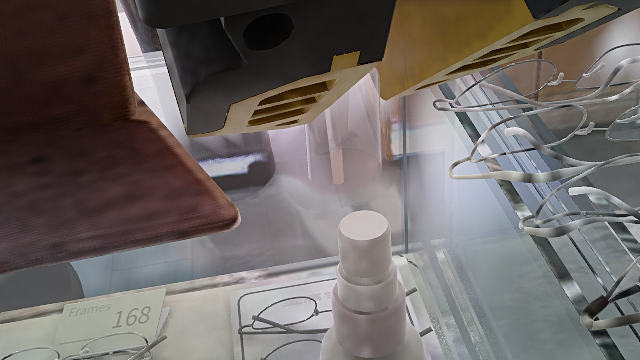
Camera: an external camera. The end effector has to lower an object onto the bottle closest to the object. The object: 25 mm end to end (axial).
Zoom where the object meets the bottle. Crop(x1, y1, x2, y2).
crop(210, 30, 500, 320)
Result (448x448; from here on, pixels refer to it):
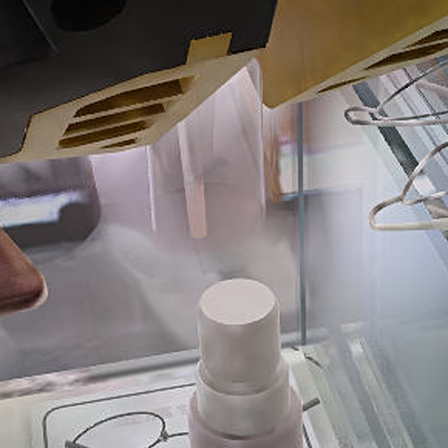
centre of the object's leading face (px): [208, 215]
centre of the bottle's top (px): [237, 301]
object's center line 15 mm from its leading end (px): [203, 127]
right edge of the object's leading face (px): [265, 212]
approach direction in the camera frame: [0.08, 0.82, 0.56]
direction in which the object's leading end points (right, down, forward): [0.06, 0.79, 0.61]
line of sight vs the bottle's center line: 52 degrees
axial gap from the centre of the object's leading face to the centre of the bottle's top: 18.2 mm
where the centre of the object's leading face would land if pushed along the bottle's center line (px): [216, 315]
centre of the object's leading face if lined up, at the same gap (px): [230, 202]

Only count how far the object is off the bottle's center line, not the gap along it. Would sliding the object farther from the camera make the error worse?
No

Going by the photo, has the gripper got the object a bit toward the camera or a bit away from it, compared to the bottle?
A bit toward the camera, 3.2 mm.

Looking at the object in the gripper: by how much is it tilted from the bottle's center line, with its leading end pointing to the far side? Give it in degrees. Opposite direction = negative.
4

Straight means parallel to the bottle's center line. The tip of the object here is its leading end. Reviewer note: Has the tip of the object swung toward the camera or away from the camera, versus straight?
The tip has swung 4° away from the camera.
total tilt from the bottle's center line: 4 degrees
